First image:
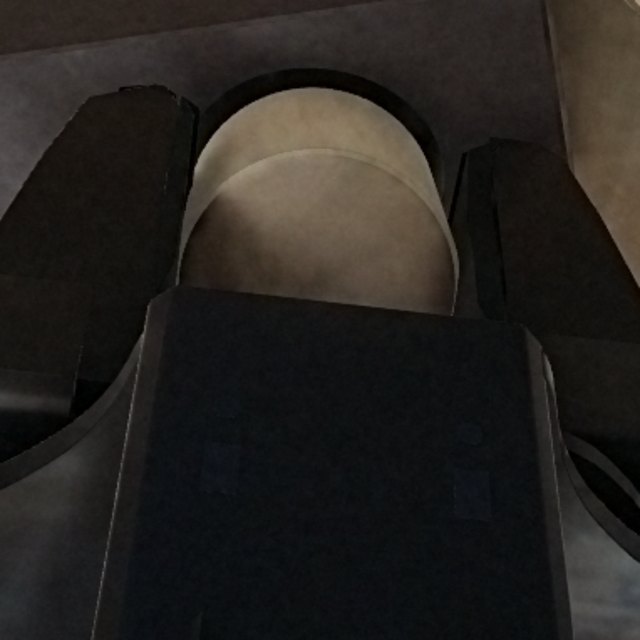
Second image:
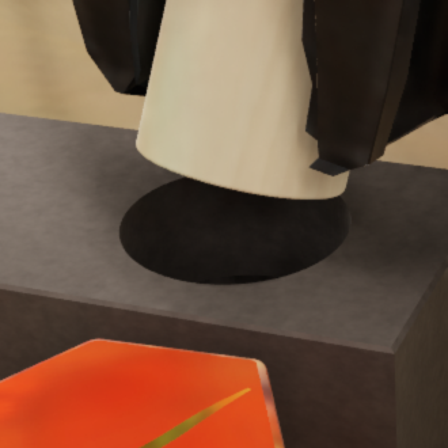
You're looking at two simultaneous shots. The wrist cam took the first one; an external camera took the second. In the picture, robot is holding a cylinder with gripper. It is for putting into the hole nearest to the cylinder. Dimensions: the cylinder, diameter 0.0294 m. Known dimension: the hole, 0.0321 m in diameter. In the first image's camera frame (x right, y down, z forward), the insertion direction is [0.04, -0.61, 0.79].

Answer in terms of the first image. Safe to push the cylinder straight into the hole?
No. Tilt the cylinder's back end 2.5 degrees left and 22.4 degrees farther from the camera, pivoting on its leading end. Shift the cylinder 2 mm farther from the camera. Then push it straight in.
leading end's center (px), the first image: (312, 207)
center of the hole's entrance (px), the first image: (313, 177)
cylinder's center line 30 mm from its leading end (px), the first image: (317, 287)
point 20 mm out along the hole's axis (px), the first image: (302, 282)
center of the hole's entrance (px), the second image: (234, 224)
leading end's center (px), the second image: (239, 168)
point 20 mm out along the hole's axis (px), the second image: (225, 96)
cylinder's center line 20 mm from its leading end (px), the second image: (271, 27)
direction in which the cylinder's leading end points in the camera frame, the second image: [-0.18, 0.94, 0.29]
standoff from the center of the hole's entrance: 8 mm
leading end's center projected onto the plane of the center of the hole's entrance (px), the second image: (242, 219)
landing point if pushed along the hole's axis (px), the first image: (316, 166)

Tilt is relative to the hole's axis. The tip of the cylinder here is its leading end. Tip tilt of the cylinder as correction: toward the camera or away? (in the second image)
As correction, the tip should be tilted 16.0° away from the camera.

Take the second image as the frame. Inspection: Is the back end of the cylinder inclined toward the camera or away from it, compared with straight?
The back end is inclined 16.0° away from the camera.
